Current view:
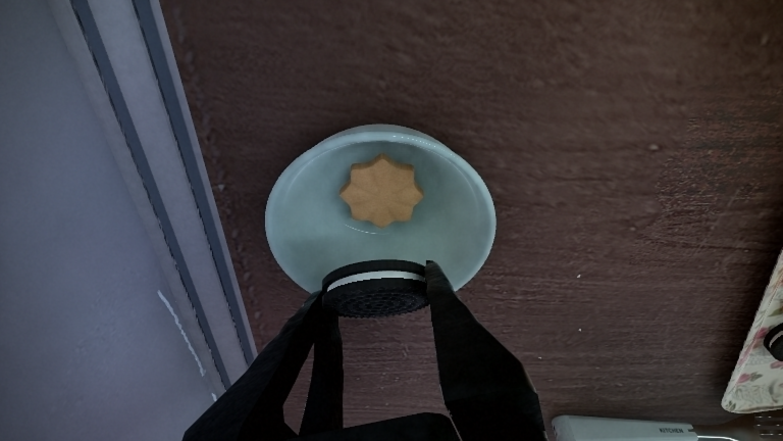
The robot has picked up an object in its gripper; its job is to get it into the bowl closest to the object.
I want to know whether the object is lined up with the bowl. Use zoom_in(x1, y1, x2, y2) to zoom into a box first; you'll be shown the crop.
zoom_in(240, 0, 640, 400)
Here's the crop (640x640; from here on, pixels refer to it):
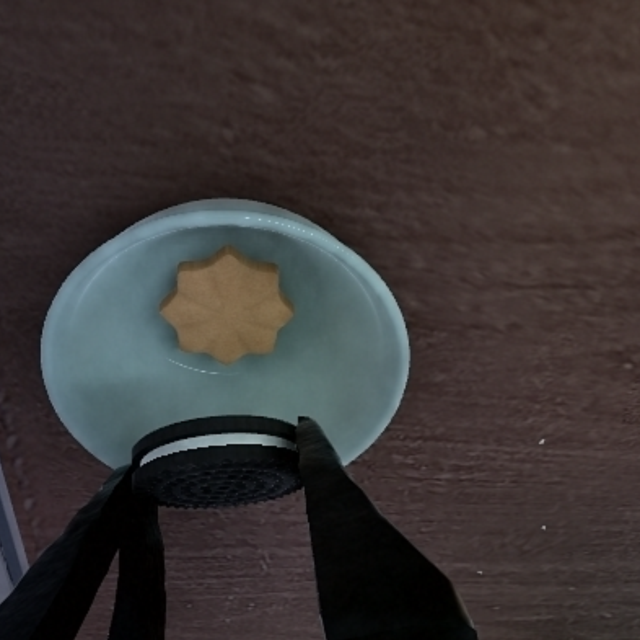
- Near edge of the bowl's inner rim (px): (230, 224)
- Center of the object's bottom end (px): (220, 446)
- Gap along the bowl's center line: 25.0 mm
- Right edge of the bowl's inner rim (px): (397, 386)
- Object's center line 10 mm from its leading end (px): (222, 484)
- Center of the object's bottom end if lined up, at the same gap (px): (224, 445)
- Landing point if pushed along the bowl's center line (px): (221, 383)

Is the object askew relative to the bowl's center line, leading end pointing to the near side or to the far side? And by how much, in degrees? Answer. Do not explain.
Near side, 26°

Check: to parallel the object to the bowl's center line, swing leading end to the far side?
Yes
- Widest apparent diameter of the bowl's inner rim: 349 px
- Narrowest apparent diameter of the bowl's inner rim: 269 px

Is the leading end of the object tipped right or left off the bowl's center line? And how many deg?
Left, 6°

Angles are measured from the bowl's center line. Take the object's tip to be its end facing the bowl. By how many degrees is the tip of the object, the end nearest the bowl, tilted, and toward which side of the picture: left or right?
6° to the left
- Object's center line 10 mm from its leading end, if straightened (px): (219, 475)
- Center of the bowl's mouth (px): (225, 382)
